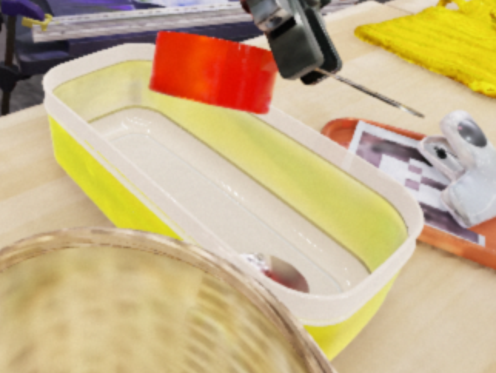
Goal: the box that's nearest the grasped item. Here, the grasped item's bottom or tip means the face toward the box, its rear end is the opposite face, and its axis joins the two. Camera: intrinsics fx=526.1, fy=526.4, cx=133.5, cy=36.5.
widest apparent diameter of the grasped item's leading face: 122 px
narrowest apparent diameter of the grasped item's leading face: 4 px
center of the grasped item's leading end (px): (206, 102)
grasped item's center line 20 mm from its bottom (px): (213, 69)

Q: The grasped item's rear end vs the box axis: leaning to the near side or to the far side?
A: far side

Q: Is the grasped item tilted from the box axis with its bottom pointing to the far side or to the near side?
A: near side
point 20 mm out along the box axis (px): (206, 102)

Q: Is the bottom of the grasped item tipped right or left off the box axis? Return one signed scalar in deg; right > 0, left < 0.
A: -4

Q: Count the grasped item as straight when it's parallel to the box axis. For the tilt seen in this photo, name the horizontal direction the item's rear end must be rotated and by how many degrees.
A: Left, 4°
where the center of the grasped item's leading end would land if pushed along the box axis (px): (203, 130)
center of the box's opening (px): (202, 130)
